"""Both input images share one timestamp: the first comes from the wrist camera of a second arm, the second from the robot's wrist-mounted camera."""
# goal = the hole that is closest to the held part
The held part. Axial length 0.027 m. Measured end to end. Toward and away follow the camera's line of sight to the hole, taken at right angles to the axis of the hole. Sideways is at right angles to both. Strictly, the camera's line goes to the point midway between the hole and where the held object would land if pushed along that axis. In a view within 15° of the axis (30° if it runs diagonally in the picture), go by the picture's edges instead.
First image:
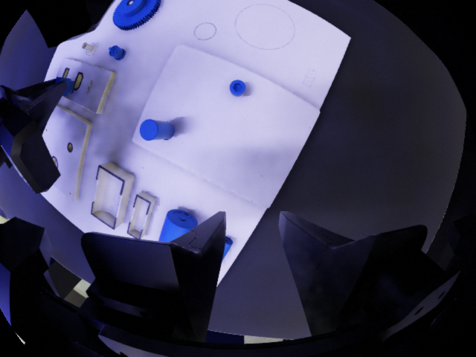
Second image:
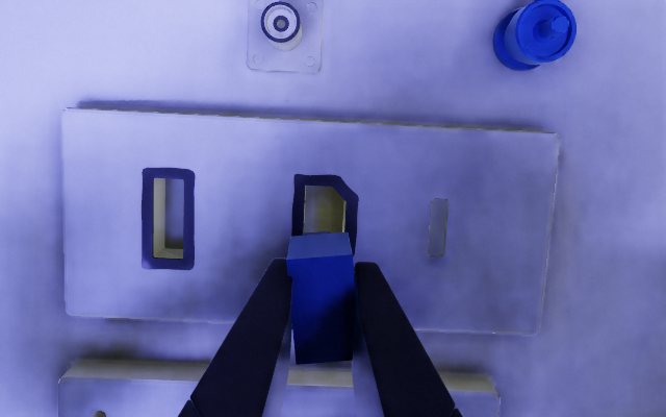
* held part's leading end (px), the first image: (72,87)
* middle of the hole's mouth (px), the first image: (78,81)
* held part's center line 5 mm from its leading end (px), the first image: (69,87)
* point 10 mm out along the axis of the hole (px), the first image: (72,80)
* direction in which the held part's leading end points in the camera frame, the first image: [0.03, -0.29, 0.96]
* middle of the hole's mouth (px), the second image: (324,224)
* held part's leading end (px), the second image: (322,265)
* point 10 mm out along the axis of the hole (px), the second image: (324,232)
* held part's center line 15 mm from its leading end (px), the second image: (323,288)
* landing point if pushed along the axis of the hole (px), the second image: (322,260)
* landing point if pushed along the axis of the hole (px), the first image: (75,88)
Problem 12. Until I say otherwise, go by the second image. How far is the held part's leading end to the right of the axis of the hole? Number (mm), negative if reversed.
-0.5
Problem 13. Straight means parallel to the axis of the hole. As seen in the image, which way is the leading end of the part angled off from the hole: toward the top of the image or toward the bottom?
top
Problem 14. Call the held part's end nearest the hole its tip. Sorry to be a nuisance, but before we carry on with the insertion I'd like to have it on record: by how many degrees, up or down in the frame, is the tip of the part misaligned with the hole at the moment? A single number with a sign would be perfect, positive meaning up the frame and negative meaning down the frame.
+4°
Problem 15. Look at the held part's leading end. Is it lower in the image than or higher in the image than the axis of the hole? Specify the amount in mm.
lower, 8.7 mm
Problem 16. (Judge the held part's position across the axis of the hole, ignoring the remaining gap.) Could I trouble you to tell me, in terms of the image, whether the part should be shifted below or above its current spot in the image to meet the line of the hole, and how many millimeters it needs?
Above, 8.7 mm
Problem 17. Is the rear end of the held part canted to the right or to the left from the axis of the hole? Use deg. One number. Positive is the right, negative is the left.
0
